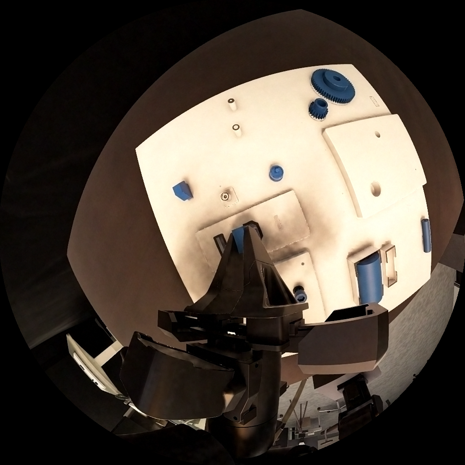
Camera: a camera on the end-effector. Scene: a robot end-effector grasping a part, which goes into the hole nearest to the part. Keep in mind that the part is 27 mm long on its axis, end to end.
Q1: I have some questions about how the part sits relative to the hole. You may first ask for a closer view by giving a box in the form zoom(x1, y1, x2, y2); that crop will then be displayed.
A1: zoom(190, 180, 290, 280)
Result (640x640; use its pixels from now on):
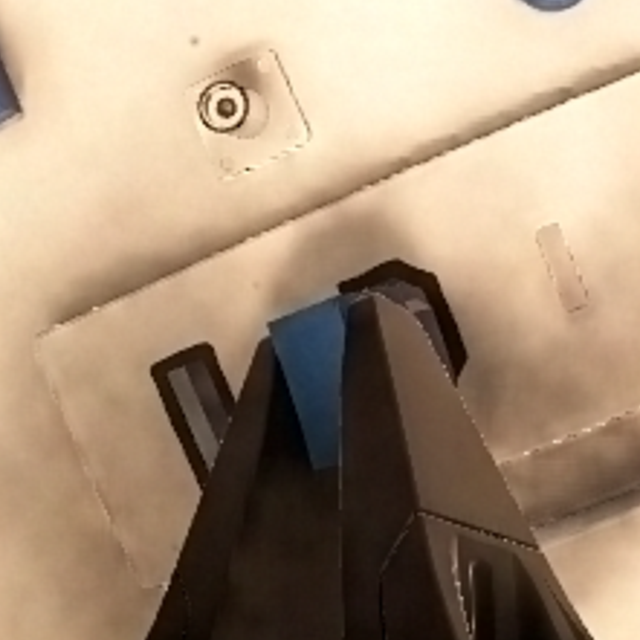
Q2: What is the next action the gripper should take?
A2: Swing the part's rear end 25° right, pivoting on its leading end. Move the part 3.3 mm left and 1.8 mm up in the image. Then slide it straight in.
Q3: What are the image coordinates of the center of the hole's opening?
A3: (407, 333)
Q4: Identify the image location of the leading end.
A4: (423, 353)
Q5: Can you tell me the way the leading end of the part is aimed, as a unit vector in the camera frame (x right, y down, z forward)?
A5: [0.60, -0.14, 0.78]
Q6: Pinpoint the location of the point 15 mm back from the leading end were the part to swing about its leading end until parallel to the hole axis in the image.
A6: (416, 369)
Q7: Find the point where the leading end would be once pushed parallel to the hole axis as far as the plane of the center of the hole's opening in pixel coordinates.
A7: (427, 345)
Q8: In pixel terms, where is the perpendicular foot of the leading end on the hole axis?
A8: (402, 341)
